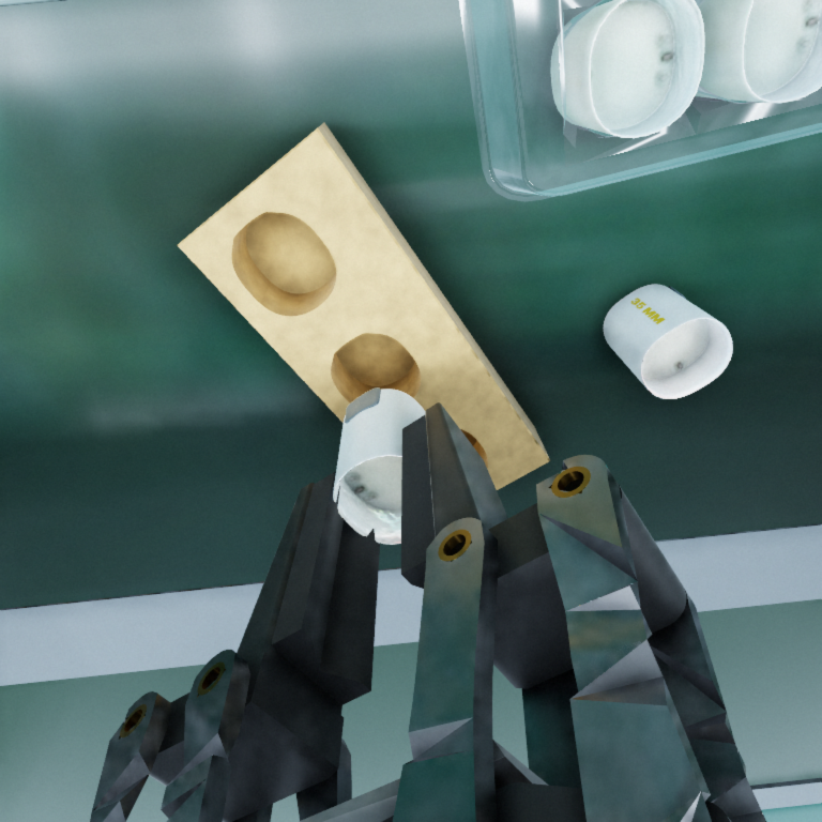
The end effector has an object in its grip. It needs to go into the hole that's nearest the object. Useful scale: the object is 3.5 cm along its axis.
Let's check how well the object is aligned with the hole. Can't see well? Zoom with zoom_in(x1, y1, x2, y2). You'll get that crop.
zoom_in(270, 290, 530, 550)
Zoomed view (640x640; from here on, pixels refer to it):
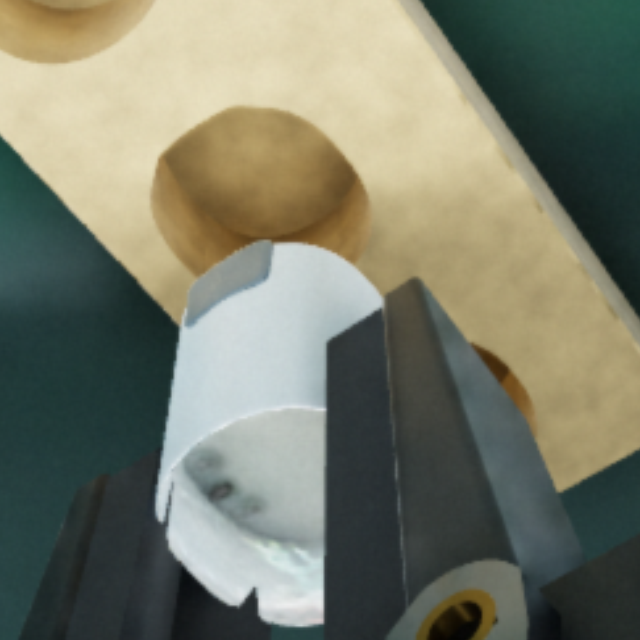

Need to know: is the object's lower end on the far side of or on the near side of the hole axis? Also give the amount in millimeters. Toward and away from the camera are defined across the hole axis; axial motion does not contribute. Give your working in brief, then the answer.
Leading end at [292, 337], hole at [261, 210]
Gap along the axis ≈ 22.0 mm
Pushed straight in, it lands at [288, 252]
Its miss has a component of 43.3 px to the far side
Scale that way ≈ 6.23 px/mm
Offset = 43.3 / 6.23 = 7.0 mm
So: Far side, 7.0 mm

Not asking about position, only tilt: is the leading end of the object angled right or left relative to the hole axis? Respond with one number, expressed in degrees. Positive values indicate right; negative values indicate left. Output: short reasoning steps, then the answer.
Leading end at [292, 337]
30 mm back along its center line: [295, 487]
If it were straight, that would be at [300, 489]
The difference has a component of 5.1 px left
At about 9.22 px/mm, that's 5.1 / 9.22 = 0.6 mm
Its rear end leans asin(0.6 / 30) = 1° that way, so its leading end points right
So: 1

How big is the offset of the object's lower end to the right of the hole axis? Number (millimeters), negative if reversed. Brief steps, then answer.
Leading end at [292, 337], hole at [261, 210]
Gap along the axis ≈ 22.0 mm
Pushed straight in, it lands at [288, 252]
Its miss has a component of 25.8 px right
Scale that way ≈ 7.11 px/mm
Offset = 25.8 / 7.11 = 3.6 mm
So: 3.6
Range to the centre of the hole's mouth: 18.4 cm
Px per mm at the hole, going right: 7.2
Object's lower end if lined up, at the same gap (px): [262, 292]
